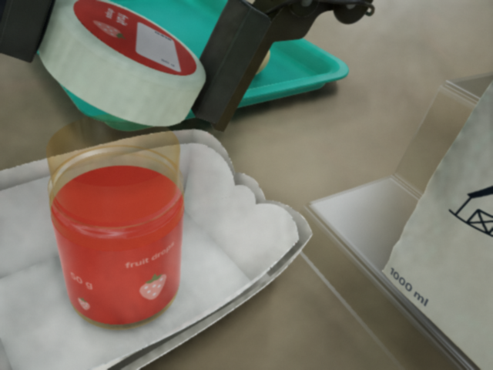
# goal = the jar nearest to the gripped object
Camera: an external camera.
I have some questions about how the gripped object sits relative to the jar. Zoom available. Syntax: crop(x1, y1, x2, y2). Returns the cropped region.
crop(0, 0, 290, 290)
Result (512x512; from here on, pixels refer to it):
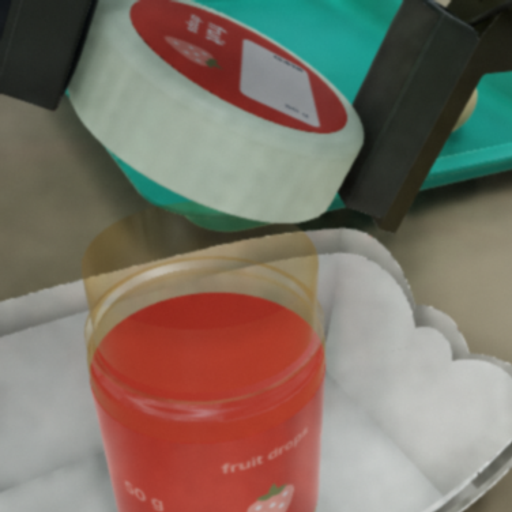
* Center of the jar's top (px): [204, 257]
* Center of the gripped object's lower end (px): [210, 140]
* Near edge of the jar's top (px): [209, 329]
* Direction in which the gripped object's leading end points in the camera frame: [-0.52, 0.72, 0.46]
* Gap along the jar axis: 20.0 mm
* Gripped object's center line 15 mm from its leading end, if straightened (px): [205, 68]
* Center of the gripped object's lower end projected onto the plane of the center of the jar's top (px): [216, 223]
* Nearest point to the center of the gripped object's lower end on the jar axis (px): [197, 171]
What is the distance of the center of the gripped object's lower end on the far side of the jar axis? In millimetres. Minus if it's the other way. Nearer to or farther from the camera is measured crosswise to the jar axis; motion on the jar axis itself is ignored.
13.4
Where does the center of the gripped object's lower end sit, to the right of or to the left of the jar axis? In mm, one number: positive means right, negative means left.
3.0
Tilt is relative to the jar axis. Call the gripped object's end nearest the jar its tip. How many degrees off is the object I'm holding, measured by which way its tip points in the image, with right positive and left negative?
-25°
